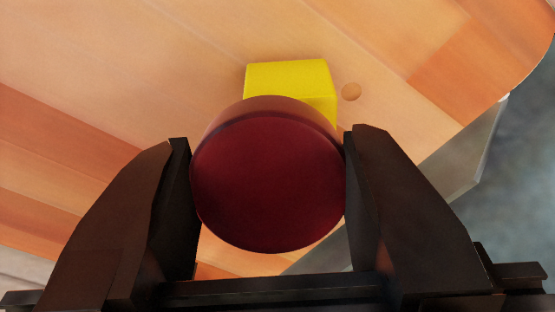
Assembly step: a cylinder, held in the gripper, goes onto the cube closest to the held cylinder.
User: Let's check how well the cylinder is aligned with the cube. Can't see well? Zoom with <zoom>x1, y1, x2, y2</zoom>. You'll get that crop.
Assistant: <zoom>160, 0, 410, 250</zoom>
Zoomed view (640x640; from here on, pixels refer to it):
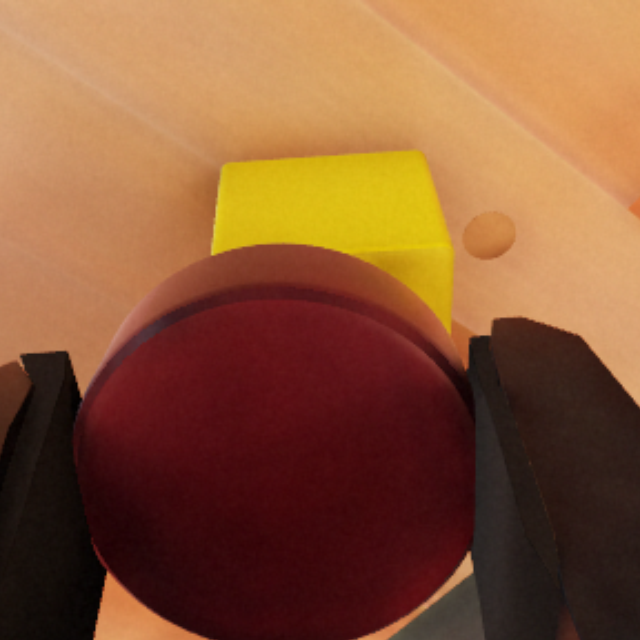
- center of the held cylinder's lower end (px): [283, 417]
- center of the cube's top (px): [336, 353]
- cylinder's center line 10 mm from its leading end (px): [281, 460]
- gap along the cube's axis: 14.9 mm
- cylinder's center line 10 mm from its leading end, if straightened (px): [284, 477]
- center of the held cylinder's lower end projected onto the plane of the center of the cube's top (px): [283, 342]
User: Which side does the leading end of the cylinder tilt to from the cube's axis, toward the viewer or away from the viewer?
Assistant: away
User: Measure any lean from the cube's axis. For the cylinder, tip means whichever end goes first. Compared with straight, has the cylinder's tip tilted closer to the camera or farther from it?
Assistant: Farther from the camera.
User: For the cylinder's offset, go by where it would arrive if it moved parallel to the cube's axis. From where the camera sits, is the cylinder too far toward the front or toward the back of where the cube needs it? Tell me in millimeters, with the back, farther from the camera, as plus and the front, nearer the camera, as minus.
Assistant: -2.1 mm
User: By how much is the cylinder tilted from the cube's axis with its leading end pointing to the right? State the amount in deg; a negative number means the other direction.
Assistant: 1
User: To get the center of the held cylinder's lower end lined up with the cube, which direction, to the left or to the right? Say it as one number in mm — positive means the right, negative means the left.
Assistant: 6.8
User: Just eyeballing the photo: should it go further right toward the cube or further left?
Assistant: It should go further right.
